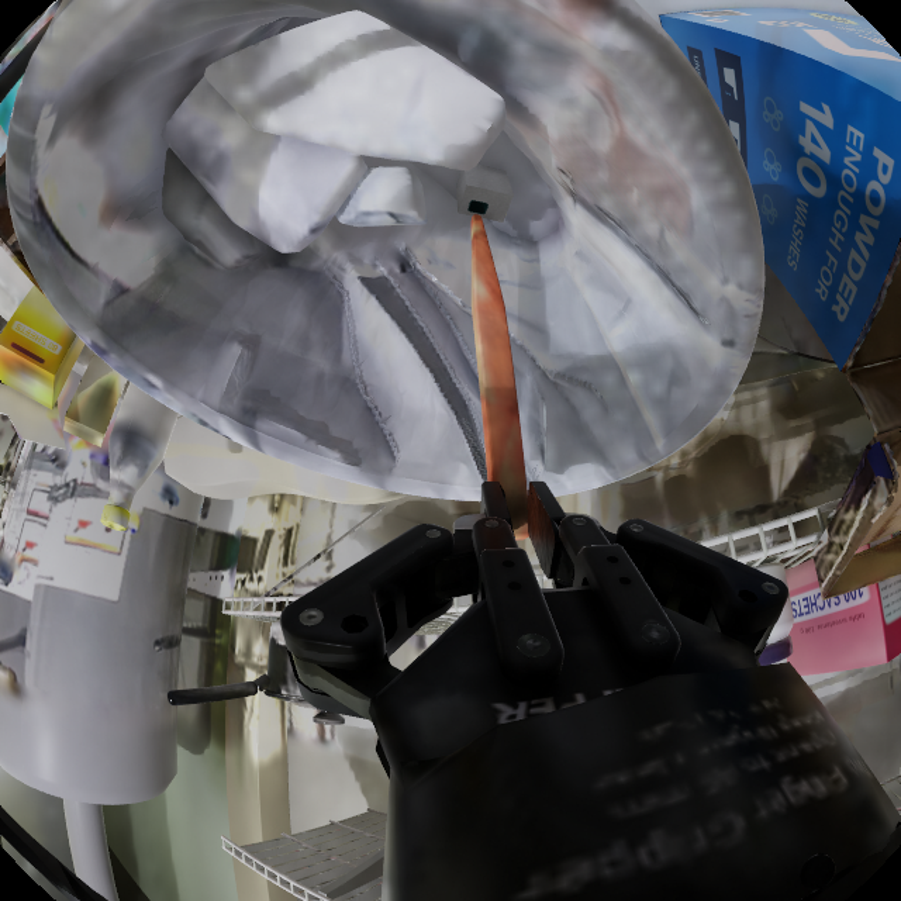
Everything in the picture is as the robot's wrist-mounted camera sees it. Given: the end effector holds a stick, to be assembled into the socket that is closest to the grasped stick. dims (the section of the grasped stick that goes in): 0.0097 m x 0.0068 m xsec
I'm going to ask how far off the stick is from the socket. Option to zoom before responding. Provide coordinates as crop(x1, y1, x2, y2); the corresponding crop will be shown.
crop(380, 140, 530, 290)
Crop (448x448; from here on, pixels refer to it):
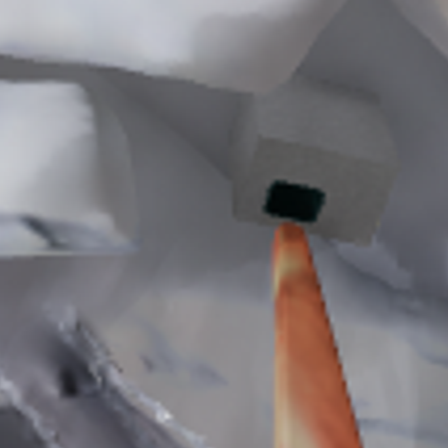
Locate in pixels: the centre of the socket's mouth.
(294, 202)
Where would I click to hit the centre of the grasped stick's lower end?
(288, 232)
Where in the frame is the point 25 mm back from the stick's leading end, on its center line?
(297, 298)
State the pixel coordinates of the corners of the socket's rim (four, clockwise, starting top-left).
(274, 181), (323, 192), (313, 222), (264, 212)
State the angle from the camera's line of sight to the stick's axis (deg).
36
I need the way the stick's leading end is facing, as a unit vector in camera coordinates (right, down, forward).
[-0.04, -0.93, 0.37]
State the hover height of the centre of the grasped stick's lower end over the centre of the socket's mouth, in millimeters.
15.0
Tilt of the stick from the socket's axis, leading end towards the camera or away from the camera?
towards
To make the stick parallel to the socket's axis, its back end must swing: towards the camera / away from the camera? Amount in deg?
7° towards
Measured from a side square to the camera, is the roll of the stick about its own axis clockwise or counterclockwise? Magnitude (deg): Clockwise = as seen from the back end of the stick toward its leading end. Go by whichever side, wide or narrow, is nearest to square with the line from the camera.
Hard to tell from this view: probably between 40° clockwise and 11° clockwise. I'd look again from closer, or from another side.
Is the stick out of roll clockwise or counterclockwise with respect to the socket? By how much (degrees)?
Hard to tell from this view: probably between 5° clockwise and 24° counterclockwise. A closer look or another angle would help.
